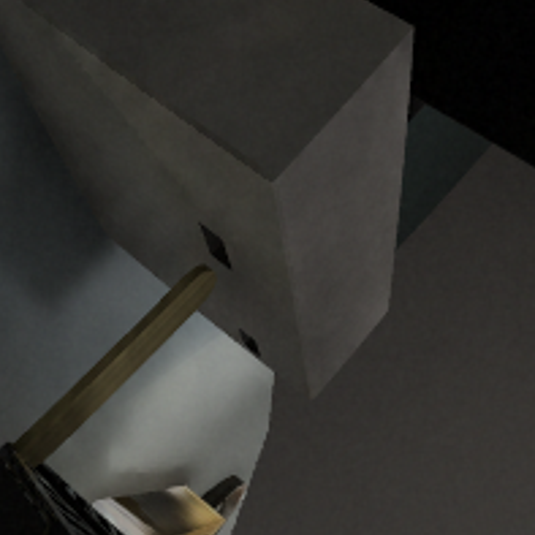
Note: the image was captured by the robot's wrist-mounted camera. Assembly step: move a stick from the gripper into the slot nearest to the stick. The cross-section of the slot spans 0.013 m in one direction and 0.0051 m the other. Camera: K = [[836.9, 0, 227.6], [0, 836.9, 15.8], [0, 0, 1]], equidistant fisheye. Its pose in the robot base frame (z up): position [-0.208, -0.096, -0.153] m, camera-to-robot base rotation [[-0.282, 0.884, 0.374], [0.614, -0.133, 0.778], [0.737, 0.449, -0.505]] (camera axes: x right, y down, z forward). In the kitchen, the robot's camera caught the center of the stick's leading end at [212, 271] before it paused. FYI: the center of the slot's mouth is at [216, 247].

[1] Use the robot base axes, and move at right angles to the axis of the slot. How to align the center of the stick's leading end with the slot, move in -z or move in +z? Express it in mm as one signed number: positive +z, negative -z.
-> -3.9
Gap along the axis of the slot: 4.4 mm
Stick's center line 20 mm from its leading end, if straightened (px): [123, 362]
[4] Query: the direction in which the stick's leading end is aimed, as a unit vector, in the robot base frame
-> [-0.59, 0.81, 0.01]
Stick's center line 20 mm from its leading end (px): [122, 362]
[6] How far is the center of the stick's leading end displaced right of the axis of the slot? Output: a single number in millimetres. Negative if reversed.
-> 2.1
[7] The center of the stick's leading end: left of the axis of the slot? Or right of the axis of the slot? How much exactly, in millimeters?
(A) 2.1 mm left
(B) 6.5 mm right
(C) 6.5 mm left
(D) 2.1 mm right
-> D
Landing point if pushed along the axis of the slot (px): [231, 251]
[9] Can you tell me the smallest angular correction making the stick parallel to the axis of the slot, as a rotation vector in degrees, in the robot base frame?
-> [-1, 0, 0]
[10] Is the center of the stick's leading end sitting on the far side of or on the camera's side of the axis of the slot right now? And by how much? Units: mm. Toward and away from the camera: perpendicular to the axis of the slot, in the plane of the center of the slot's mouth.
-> Camera's side, 5.3 mm
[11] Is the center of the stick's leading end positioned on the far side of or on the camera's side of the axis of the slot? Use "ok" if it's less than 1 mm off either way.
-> Camera's side
